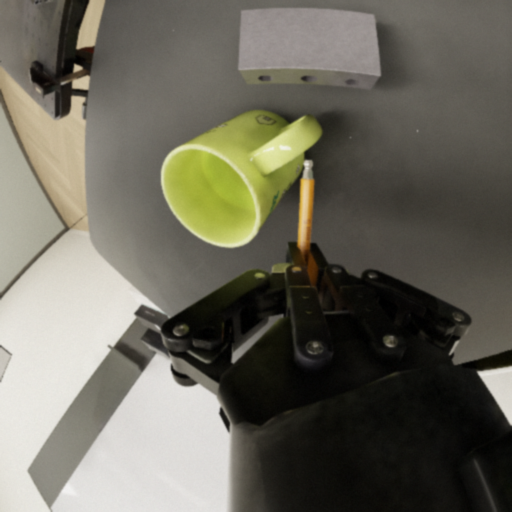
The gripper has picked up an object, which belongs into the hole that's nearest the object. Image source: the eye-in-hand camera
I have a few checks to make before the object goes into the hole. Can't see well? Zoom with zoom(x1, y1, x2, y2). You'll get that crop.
zoom(210, 50, 410, 250)
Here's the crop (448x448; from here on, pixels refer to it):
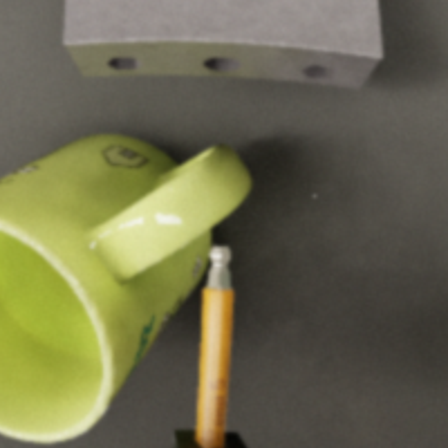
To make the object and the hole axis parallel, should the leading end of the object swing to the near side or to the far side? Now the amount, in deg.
5.8° to the far side
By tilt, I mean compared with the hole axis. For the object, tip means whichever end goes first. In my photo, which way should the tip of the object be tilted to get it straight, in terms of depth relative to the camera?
Away from the camera
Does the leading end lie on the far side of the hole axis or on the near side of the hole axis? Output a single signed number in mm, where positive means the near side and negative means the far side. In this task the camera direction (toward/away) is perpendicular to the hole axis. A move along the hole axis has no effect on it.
+2
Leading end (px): (220, 246)
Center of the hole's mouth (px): (222, 64)
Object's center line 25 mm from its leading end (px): (216, 341)
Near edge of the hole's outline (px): (222, 57)
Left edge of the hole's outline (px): (203, 64)
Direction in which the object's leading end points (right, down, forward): [0.00, -0.93, -0.37]
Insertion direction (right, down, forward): [0.02, -0.96, -0.27]
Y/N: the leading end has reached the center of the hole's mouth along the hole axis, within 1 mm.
No
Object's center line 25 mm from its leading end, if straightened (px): (216, 342)
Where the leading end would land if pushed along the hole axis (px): (222, 62)
